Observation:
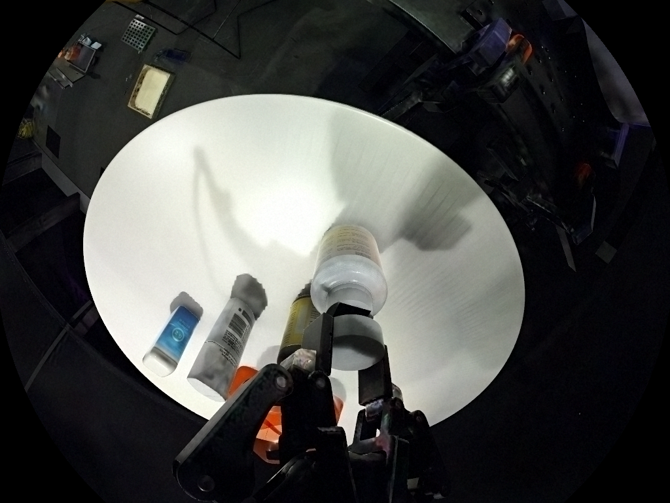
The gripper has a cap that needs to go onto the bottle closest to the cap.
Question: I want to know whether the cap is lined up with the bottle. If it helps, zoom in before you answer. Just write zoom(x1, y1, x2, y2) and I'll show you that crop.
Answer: zoom(300, 280, 400, 380)
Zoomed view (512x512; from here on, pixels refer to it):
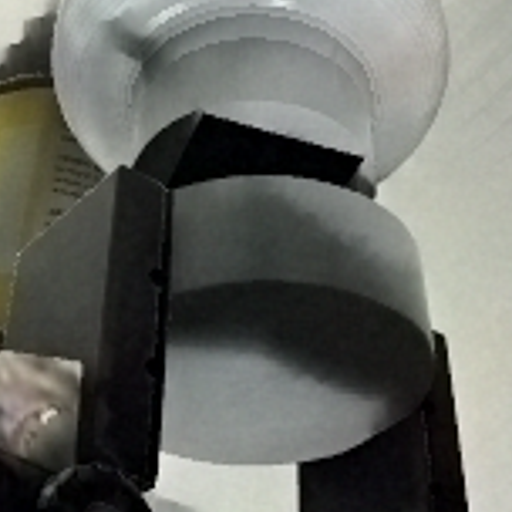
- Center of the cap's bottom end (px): (257, 284)
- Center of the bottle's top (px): (253, 193)
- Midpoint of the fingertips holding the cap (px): (240, 290)
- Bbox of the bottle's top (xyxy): [130, 101, 377, 274]
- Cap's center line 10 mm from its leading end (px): (258, 353)
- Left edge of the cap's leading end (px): (92, 286)
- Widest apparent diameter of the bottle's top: 248 px
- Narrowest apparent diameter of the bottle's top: 173 px
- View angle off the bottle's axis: 45°
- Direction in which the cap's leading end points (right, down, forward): [0.03, -0.53, 0.85]
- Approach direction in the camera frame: [0.04, -0.48, 0.88]
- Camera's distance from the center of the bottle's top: 15.1 cm
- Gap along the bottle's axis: 12.1 mm
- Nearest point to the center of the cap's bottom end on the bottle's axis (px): (253, 265)
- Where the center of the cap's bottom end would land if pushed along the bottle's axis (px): (256, 212)

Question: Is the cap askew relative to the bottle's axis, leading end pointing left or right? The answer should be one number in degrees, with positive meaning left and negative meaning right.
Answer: 0

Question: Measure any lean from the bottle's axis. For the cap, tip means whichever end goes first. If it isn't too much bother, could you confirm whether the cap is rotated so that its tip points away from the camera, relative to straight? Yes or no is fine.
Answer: No

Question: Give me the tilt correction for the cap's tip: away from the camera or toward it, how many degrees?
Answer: Away from the camera, 4°

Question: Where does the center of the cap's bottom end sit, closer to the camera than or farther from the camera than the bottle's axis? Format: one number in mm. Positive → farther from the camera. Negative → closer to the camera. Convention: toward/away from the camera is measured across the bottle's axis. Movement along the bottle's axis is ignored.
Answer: +3.4

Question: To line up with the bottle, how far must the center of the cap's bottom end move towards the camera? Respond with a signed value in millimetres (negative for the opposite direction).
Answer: +3.4
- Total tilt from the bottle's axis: 4°
